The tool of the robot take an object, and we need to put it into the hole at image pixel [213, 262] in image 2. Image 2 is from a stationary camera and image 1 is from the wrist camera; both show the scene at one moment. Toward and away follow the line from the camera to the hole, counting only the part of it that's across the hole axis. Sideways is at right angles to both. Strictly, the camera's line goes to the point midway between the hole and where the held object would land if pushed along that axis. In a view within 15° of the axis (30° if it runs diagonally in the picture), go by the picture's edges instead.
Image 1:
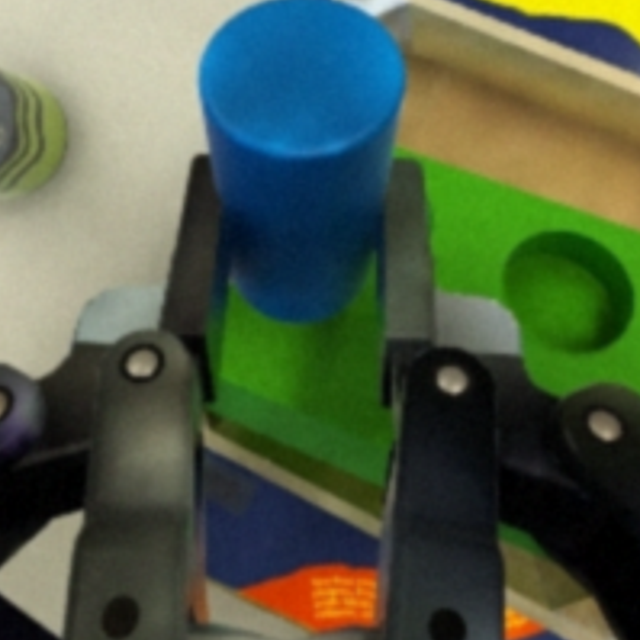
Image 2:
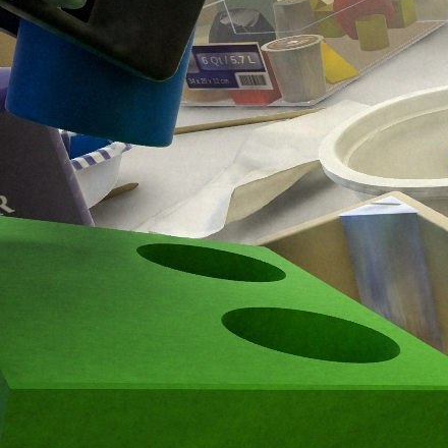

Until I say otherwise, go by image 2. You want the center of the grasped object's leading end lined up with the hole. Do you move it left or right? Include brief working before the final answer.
Leading end at [90, 129], hole at [213, 262]
Gap along the axis ≈ 22.1 mm
Pushed straight in, it lands at [70, 239]
Its miss has a component of 144.7 px left
Scale that way ≈ 5.33 px/mm
Offset = 144.7 / 5.33 = 27.1 mm
Answer: Right
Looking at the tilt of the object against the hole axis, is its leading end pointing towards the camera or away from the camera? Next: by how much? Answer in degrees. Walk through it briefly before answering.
If it were straight, the object would be seen about 85° from end-on
It's seen about 85° from end-on
Its back end leans 85 - 85 = 0°
Answer: 0°
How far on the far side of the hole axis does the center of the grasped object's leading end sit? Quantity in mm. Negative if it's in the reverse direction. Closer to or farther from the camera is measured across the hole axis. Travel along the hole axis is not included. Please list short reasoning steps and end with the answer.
Image 2: leading end at [90, 129], hole at [213, 262]
Image 1: leading end at [300, 256], hole at [371, 217]
Let g be the gap along the axis, d the offset away from image 2's camera, and s the offset to the right in image 2
s ≈ -27.1 mm
In image 2 it looks 21.0 mm out along the axis: 0.98 g + 0.2 d + 0.01 s = 21.0
In image 1 it looks -13.1 mm across the axis (right is positive): -0.85 d + 0.52 s = -13.1
Solving: g = 21.9 mm, d = -1.2 mm
Answer: -1.2
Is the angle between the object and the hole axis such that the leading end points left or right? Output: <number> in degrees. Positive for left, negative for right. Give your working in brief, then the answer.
Leading end at [90, 129]
10 mm back along its center line: [100, 79]
If it were straight, that would be at [100, 78]
The difference has a component of 0.8 px right
At about 5.82 px/mm, that's 0.8 / 5.82 = 0.1 mm
Its back end leans asin(0.1 / 10) = 1° that way, so its leading end points left
Answer: 1
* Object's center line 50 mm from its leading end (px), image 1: [300, 107]
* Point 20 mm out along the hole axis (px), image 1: [378, 173]
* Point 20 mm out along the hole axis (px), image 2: [232, 169]
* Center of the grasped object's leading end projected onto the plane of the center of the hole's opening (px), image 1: [300, 299]
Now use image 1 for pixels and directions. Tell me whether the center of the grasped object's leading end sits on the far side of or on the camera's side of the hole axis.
Camera's side
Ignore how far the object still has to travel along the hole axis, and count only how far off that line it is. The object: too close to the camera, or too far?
Too close
